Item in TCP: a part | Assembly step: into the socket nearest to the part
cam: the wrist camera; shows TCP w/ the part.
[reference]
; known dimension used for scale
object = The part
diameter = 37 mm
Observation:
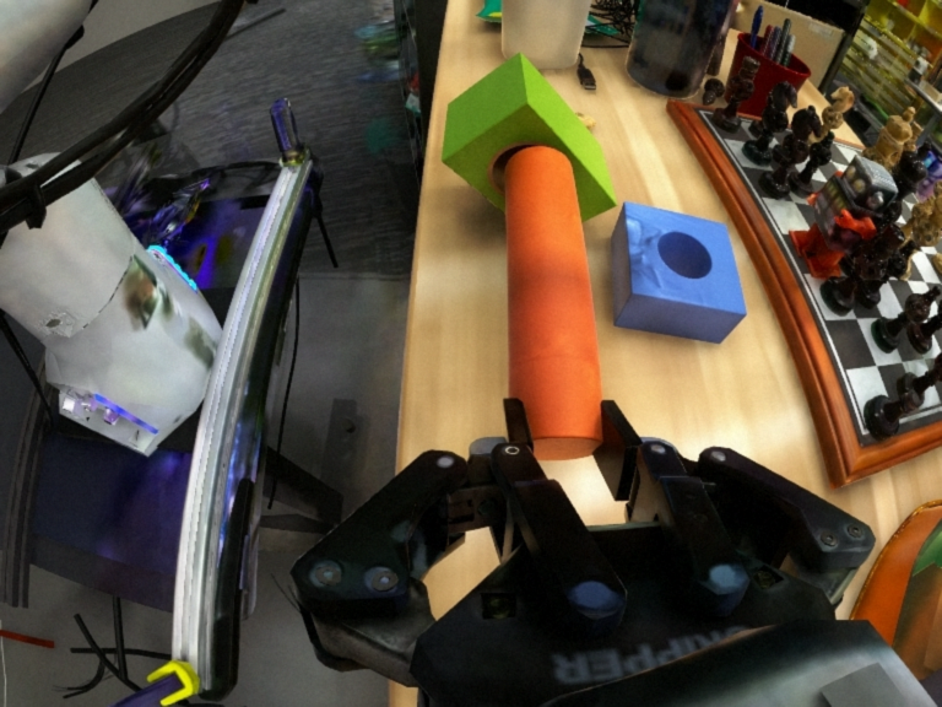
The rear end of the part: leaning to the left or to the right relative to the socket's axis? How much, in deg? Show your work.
Leading end at (538, 172)
50 mm back along its center line: (545, 240)
If it were straight, that would be at (546, 238)
The difference has a component of 1.3 px to the left
At about 2.11 px/mm, that's 1.3 / 2.11 = 0.6 mm
Its rear end leans asin(0.6 / 50) = 1° that way, so its leading end points to the right
Answer: 1° left

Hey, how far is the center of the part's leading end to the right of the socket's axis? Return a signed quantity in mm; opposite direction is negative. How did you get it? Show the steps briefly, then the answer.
Leading end at (538, 172), socket at (528, 173)
Gap along the axis ≈ 5.8 mm
Pushed straight in, it lands at (537, 165)
Its miss has a component of 10.2 px to the right
Scale that way ≈ 1.79 px/mm
Offset = 10.2 / 1.79 = 5.7 mm
Answer: 5.7

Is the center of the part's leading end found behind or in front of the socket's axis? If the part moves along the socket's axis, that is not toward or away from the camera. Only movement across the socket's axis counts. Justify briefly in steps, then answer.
Leading end at (538, 172), socket at (528, 173)
Gap along the axis ≈ 5.8 mm
Pushed straight in, it lands at (537, 165)
Its miss has a component of 7.1 px toward the viewer
Scale that way ≈ 1.36 px/mm
Offset = 7.1 / 1.36 = 5.2 mm
Answer: in front

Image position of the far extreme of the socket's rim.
(531, 199)

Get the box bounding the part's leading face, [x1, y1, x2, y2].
[504, 145, 571, 196]

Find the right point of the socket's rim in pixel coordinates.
(564, 170)

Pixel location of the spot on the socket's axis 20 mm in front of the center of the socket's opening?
(530, 197)

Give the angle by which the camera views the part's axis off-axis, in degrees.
41

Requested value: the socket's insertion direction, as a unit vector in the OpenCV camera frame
[0.02, -0.89, 0.46]

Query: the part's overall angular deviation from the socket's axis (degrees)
1
